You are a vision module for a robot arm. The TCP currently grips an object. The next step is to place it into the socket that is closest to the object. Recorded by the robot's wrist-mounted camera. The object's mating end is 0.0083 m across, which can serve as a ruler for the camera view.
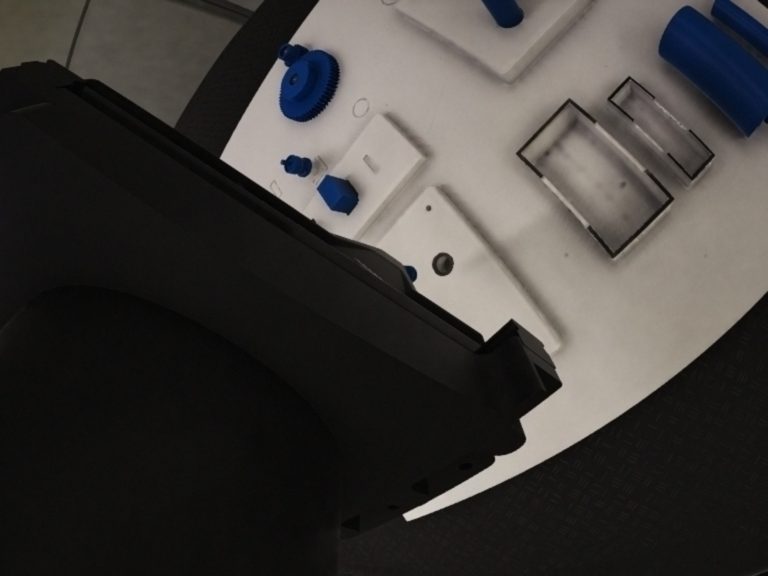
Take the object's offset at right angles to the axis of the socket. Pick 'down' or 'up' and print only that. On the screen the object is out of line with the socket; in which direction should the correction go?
up
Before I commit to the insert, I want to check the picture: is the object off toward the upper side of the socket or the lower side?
It's off toward the lower side in the picture.
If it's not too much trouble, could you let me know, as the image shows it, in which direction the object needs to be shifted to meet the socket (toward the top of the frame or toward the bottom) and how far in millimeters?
Toward the top of the frame, 5.4 mm
